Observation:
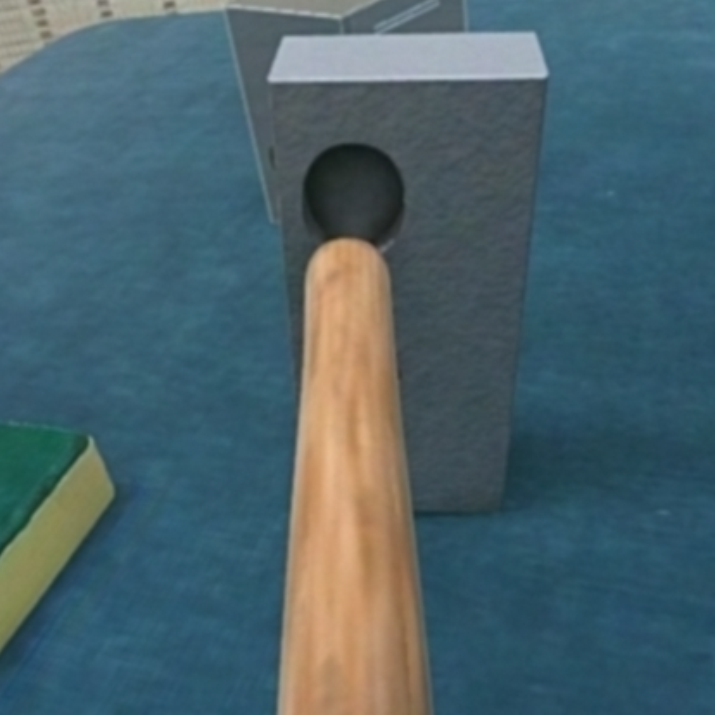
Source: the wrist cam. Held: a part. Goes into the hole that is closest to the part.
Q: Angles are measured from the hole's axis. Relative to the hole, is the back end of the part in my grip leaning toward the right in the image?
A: Yes
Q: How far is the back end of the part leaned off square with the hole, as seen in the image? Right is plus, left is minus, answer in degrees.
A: 3.3°
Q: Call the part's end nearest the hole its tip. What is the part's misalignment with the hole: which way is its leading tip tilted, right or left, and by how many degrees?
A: Left, 3.3 degrees
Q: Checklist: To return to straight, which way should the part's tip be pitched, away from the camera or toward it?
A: The tip should be pitched 5.5° toward the camera.
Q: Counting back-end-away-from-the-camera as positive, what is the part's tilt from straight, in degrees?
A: -5.5 degrees
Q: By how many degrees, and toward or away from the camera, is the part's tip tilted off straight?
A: 5.5 degrees, away from the camera.
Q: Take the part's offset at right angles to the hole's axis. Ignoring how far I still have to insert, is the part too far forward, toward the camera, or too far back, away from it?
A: It's too far back.
